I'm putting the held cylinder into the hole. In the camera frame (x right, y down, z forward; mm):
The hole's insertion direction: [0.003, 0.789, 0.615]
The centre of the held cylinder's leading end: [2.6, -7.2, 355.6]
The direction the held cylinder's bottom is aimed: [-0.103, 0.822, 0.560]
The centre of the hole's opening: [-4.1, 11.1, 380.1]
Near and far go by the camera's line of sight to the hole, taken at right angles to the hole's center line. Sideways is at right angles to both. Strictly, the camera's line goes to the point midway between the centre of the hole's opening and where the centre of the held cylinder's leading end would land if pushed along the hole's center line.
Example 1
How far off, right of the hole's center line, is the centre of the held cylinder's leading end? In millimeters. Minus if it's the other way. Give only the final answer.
6.7
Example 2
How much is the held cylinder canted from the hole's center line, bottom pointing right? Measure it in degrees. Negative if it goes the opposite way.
-6
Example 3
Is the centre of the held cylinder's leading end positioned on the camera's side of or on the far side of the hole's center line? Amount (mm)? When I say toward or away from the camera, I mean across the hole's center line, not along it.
8.1 mm to the camera's side
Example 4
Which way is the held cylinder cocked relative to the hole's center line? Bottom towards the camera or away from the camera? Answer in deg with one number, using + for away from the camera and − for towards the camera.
-4
